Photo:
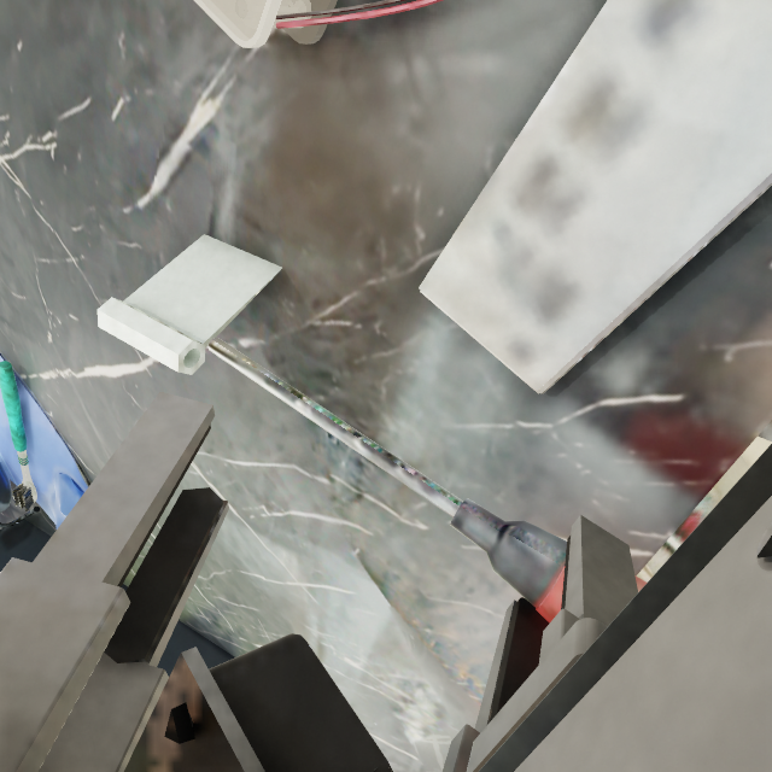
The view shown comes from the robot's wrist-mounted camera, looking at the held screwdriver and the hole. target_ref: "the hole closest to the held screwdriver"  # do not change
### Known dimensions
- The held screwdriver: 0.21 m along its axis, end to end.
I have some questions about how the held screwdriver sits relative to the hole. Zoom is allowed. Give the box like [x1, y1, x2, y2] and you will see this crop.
[140, 280, 270, 410]
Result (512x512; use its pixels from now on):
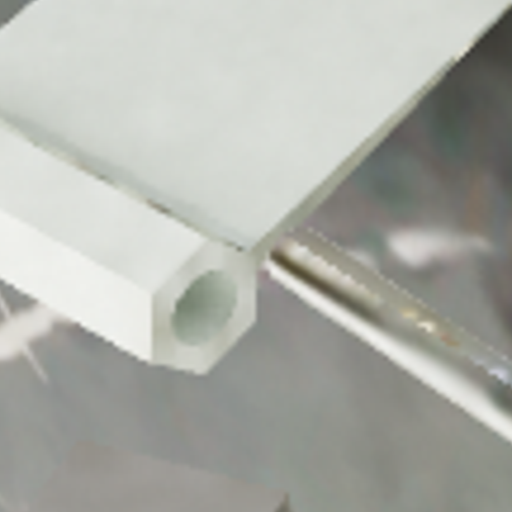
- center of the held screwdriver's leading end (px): (287, 249)
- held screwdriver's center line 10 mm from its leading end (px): (370, 307)
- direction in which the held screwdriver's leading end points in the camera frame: [-0.79, -0.51, 0.33]
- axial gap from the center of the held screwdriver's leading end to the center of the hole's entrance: 0.002 m
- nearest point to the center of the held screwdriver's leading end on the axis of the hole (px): (221, 317)
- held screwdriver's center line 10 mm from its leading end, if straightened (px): (373, 294)
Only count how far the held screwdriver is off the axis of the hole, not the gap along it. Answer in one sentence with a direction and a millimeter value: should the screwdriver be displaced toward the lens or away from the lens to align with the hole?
It should be displaced 3 mm toward the lens.
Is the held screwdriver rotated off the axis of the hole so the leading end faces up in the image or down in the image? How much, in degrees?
6.0° up
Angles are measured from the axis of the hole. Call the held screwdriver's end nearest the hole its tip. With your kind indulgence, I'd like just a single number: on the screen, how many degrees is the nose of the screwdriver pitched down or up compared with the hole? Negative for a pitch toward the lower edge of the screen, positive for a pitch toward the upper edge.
+6.0°
